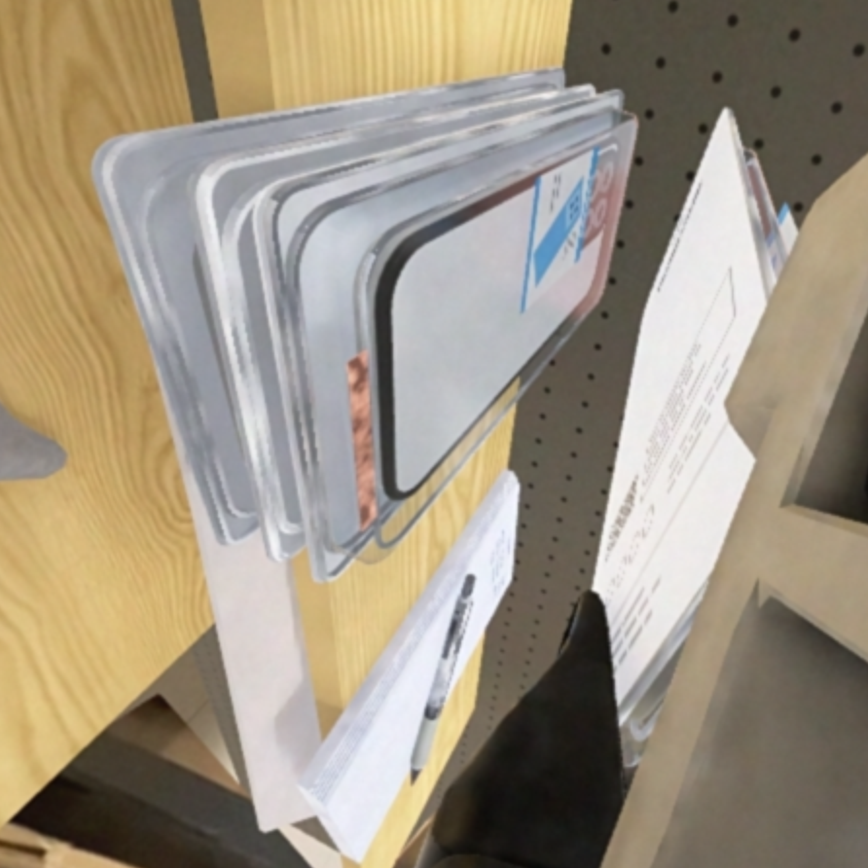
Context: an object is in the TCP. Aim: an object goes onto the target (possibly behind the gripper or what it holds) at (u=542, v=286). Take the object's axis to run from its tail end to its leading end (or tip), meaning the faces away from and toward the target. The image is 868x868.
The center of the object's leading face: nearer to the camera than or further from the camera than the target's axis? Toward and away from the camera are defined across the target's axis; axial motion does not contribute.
nearer
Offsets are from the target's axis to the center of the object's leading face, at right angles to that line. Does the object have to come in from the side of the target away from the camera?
No
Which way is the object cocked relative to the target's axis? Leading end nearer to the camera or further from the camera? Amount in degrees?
nearer, 12°
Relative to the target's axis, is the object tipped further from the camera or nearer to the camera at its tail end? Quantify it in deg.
further, 12°
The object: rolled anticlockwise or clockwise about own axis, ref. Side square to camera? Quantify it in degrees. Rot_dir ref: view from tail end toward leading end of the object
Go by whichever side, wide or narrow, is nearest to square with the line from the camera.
anticlockwise, 31°
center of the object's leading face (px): (668,331)
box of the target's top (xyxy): [337, 113, 642, 591]
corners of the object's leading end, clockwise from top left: (725,101), (798,449), (552,802), (644,309)
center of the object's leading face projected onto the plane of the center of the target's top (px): (532,285)
